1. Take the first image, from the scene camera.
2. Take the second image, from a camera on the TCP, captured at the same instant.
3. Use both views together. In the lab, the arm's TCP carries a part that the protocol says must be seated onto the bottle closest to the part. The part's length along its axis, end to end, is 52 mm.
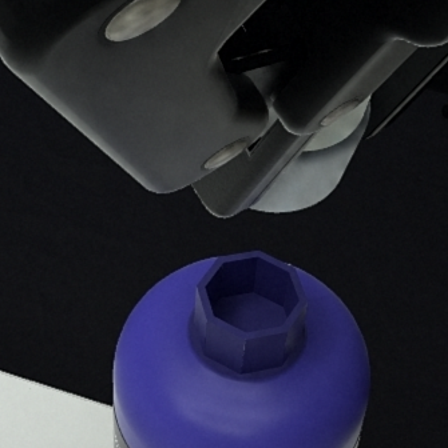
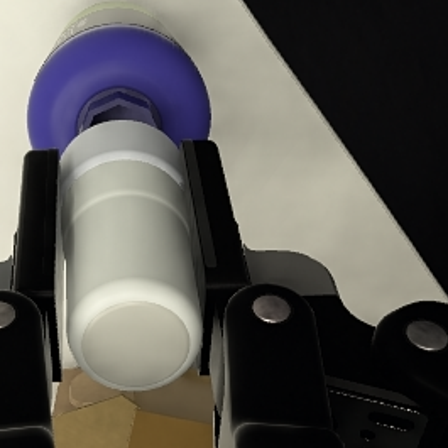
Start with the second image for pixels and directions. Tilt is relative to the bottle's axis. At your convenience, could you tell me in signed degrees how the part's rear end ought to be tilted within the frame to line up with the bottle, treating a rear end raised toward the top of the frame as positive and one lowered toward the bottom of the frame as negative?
+12°

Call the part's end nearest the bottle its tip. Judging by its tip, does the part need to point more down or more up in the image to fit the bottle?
down

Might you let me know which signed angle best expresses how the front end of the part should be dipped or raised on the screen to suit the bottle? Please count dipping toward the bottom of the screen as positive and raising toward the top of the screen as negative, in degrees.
+12°

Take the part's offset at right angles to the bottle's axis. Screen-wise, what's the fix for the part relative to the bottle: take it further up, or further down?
Take it further down on the screen.

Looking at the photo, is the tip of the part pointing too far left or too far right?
It's pointing too far left.

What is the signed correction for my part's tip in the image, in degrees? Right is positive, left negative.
2°
